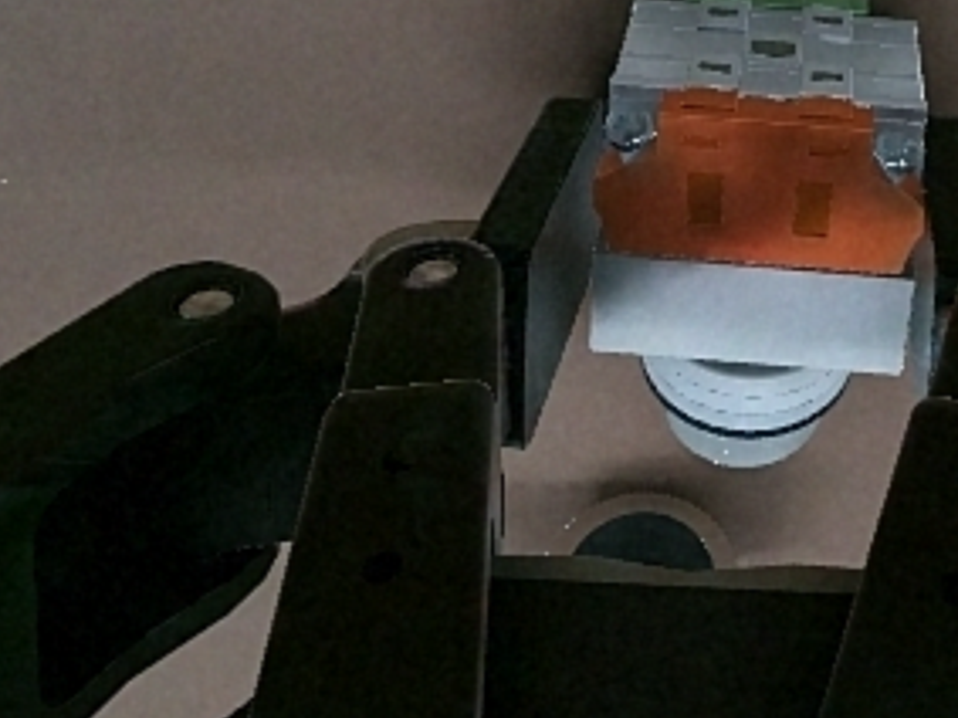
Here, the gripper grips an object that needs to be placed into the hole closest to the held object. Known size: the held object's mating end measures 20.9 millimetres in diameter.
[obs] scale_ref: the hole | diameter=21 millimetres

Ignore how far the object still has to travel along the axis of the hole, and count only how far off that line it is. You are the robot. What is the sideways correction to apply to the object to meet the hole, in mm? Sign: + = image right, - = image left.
-12.9 mm
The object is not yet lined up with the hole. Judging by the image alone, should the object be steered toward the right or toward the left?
Toward the left
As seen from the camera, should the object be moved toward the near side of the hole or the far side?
near
